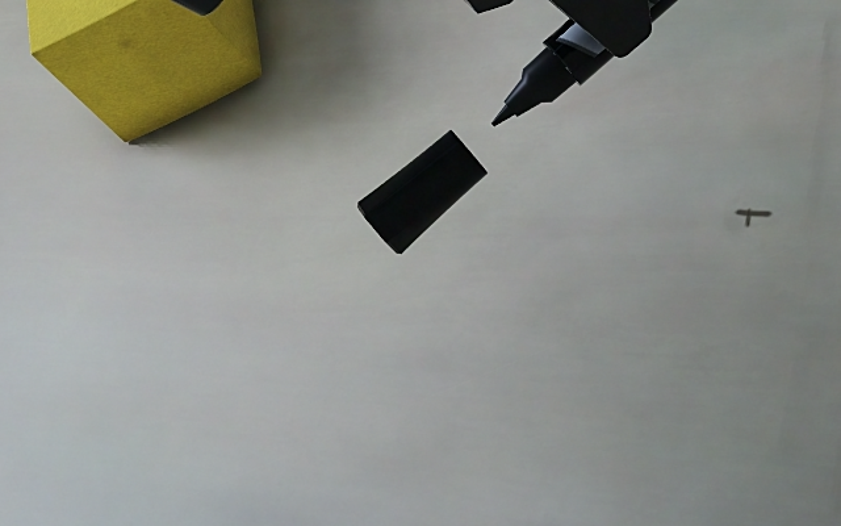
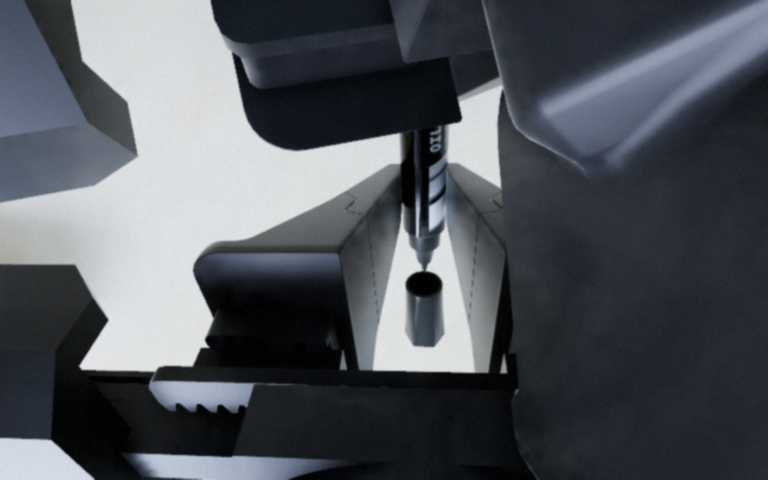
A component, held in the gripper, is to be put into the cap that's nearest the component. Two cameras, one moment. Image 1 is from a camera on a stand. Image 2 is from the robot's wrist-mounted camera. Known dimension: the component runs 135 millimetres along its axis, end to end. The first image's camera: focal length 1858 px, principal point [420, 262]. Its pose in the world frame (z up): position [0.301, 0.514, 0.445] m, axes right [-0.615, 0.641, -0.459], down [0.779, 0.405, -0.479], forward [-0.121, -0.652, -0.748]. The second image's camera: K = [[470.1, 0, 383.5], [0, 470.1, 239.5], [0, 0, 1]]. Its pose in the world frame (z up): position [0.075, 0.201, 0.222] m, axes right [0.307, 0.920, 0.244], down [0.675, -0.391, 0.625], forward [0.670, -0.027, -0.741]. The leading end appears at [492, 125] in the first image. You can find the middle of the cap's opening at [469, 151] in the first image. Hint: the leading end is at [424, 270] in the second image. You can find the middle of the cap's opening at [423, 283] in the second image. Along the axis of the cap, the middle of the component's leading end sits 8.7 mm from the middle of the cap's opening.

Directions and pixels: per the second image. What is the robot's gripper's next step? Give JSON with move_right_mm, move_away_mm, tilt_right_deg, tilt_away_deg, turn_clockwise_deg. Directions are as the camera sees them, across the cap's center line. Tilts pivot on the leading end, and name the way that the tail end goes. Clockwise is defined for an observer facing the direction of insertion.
{"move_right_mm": -0.3, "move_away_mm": 1.6, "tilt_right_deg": 0, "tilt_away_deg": 1, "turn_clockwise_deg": 0}

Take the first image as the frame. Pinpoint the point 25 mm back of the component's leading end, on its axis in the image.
[567, 59]

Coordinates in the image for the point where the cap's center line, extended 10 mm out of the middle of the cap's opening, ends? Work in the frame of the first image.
[499, 125]

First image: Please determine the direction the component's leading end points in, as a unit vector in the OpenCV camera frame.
[-0.75, 0.66, 0.06]

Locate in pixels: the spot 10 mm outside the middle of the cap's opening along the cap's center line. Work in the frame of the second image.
[423, 265]

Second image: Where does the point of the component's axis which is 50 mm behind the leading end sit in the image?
[424, 155]

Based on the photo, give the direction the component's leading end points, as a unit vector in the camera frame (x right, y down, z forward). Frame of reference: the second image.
[0.06, 0.74, 0.67]

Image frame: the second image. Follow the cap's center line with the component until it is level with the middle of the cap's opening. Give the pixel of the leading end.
[424, 286]

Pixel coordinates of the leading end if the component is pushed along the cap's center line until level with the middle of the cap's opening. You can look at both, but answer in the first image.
[466, 147]

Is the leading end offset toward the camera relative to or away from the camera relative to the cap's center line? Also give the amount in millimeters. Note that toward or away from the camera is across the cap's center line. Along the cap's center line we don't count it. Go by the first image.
toward, 1 mm
